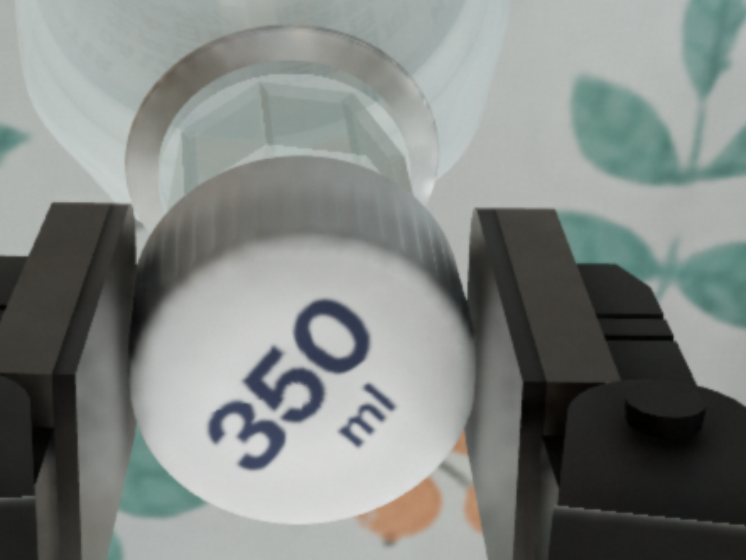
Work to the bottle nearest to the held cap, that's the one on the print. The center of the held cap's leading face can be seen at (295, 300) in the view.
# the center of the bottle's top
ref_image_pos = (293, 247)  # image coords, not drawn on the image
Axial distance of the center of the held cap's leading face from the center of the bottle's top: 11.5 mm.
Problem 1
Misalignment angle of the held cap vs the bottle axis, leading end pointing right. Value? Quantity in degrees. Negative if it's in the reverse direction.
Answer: +1

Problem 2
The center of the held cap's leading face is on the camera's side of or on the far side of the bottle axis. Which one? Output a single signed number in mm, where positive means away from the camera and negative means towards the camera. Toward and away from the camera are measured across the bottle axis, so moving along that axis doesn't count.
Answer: -2.6

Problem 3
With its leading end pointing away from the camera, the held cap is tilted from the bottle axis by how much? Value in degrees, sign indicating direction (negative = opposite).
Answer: +7

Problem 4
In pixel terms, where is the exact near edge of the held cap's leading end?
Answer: (277, 155)

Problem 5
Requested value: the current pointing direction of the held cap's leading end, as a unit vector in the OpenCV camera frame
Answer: [-0.03, -0.46, 0.89]

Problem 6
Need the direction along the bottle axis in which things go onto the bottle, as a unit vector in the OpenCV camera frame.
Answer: [-0.06, -0.56, 0.82]

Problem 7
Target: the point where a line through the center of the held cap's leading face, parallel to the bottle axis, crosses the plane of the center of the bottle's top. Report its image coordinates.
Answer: (286, 226)

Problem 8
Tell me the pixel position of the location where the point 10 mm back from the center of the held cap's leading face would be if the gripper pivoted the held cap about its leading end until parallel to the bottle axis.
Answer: (304, 372)
